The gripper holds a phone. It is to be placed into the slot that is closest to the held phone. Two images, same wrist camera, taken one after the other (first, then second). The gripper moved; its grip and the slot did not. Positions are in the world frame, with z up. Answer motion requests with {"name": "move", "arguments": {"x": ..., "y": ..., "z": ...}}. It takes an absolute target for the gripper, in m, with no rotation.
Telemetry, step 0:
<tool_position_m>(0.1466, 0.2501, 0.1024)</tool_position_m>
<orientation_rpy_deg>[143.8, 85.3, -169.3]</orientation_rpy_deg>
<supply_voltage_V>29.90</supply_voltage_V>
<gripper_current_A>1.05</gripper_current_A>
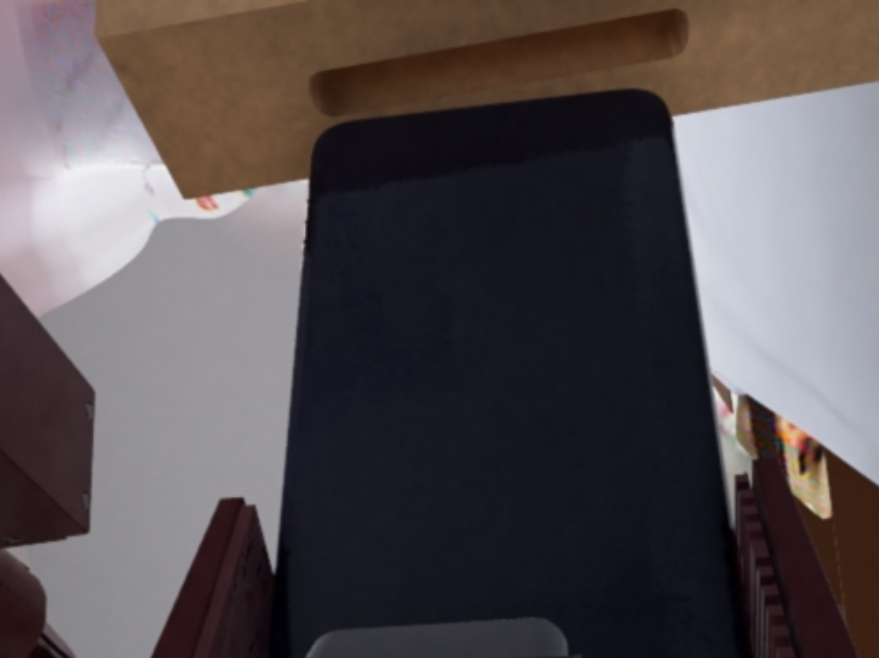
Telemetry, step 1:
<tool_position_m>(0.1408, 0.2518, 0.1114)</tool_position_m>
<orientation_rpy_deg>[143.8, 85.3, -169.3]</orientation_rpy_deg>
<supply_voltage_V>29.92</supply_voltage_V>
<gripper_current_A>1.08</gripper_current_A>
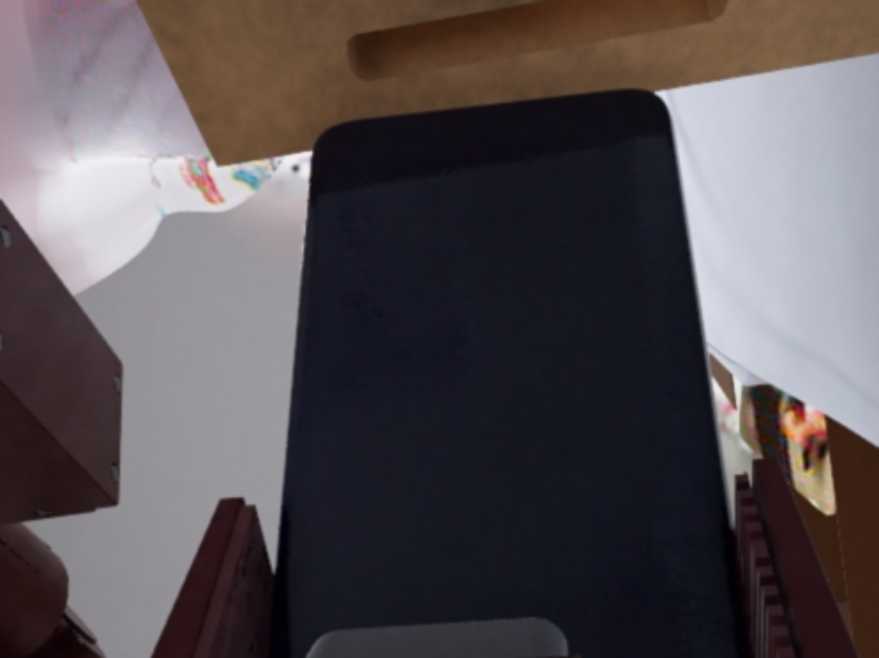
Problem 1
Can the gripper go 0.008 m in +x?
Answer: {"name": "move", "arguments": {"x": 0.1488, "y": 0.2518, "z": 0.1114}}
